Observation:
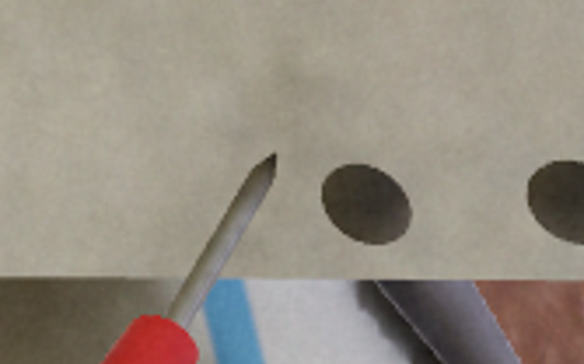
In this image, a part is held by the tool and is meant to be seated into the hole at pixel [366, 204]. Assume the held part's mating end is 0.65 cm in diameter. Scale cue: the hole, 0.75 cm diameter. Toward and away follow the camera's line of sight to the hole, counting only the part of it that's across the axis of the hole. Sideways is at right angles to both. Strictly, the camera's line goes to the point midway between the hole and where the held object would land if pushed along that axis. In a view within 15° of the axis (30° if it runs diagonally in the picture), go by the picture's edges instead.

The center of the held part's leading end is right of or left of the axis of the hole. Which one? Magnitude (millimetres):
left, 8.1 mm

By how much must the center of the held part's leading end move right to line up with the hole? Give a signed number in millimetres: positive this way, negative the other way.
8.1

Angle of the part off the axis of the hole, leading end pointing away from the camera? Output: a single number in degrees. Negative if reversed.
-7.0

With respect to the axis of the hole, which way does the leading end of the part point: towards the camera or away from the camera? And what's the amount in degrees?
towards, 7.0°

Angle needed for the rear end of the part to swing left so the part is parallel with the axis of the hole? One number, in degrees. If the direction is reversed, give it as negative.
4.0

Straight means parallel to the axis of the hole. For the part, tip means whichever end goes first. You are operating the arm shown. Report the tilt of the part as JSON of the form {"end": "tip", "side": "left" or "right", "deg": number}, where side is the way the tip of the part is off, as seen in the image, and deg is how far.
{"end": "tip", "side": "left", "deg": 4.0}

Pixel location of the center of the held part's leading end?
(277, 150)

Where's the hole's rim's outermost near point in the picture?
(388, 174)

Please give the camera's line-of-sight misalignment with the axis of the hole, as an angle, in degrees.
39.7°

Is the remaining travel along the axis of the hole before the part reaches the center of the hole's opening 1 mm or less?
yes

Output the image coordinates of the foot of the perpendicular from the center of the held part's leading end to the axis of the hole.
(365, 205)

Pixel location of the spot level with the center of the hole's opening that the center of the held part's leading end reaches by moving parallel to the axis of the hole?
(277, 150)
